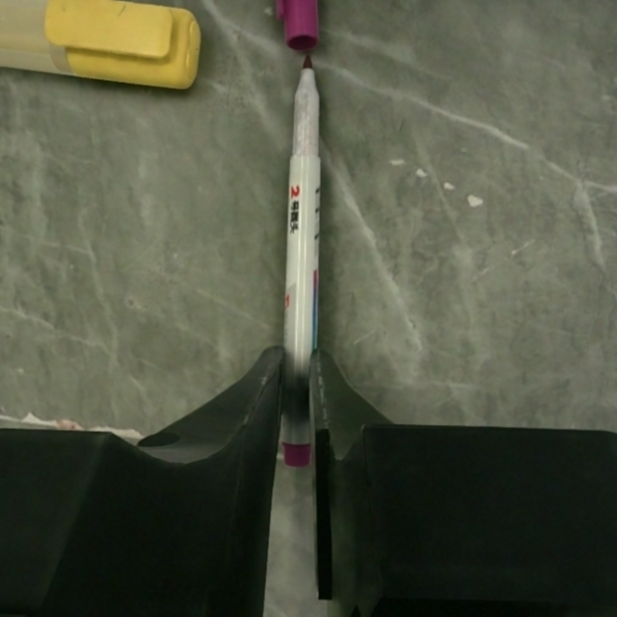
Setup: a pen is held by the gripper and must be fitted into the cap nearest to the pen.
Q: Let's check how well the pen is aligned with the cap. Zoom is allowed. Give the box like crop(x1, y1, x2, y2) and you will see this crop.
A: crop(260, 0, 410, 150)
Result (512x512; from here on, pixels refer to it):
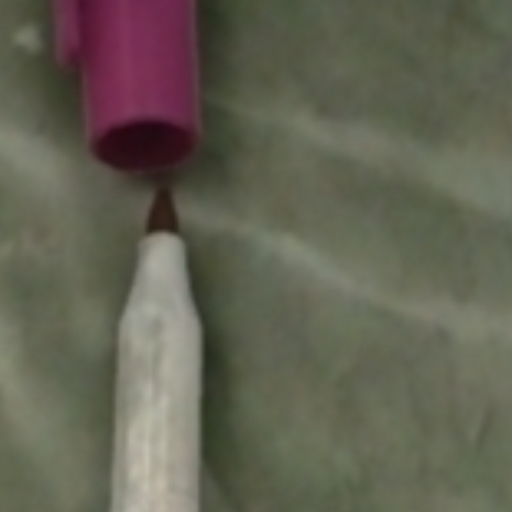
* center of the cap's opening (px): (144, 145)
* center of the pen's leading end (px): (163, 189)
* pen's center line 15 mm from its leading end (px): (159, 339)
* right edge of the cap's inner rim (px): (192, 142)
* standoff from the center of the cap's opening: 3.4 mm
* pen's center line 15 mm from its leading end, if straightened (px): (173, 346)
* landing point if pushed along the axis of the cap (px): (161, 153)
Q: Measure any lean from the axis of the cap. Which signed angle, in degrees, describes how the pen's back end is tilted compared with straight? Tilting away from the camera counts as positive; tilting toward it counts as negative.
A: -7°
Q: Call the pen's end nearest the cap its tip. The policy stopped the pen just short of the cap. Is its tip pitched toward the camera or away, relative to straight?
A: Its tip is pitched away from the camera.
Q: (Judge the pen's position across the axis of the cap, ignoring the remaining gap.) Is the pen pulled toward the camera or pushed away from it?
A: pushed
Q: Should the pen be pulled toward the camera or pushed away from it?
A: pulled
